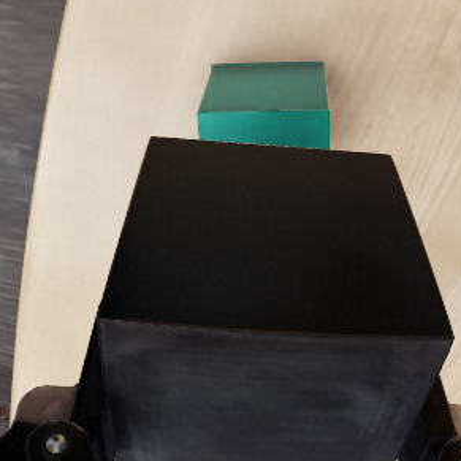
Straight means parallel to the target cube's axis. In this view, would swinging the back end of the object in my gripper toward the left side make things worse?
No
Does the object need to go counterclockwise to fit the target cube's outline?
Yes
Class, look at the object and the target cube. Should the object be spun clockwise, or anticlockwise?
anticlockwise
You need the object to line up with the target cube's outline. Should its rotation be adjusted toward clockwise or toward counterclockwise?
It should be adjusted toward counterclockwise.
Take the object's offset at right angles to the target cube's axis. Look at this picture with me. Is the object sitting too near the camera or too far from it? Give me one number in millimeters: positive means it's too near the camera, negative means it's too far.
-2 mm
